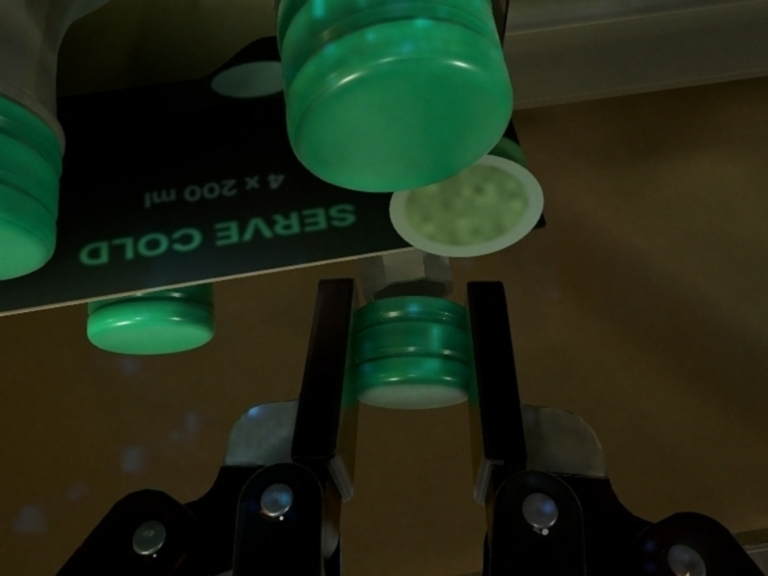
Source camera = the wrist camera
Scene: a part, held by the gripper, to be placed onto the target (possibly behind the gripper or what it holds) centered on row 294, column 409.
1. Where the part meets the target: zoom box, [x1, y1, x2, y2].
[270, 230, 490, 450]
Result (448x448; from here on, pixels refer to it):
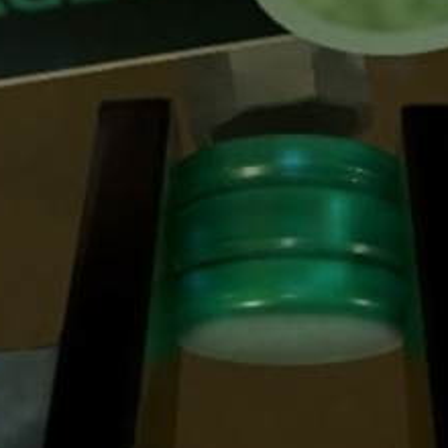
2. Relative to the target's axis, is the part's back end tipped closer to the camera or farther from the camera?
closer
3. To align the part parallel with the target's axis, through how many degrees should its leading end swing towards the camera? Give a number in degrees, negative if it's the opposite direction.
5
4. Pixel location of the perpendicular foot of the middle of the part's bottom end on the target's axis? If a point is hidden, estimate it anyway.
(290, 177)
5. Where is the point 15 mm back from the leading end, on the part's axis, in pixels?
(287, 319)
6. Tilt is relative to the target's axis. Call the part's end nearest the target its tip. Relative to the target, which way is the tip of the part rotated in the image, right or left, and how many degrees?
Right, 9 degrees
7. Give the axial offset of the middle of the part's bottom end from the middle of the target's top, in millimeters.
5 mm
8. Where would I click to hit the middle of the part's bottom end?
(287, 178)
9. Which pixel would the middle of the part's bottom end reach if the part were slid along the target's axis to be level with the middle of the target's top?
(280, 133)
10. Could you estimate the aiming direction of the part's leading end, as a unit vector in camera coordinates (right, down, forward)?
[0.02, -0.91, 0.41]
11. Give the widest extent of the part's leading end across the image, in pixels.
243 px
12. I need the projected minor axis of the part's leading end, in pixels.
88 px
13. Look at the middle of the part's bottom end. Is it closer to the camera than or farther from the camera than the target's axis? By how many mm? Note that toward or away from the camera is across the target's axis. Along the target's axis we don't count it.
0 mm
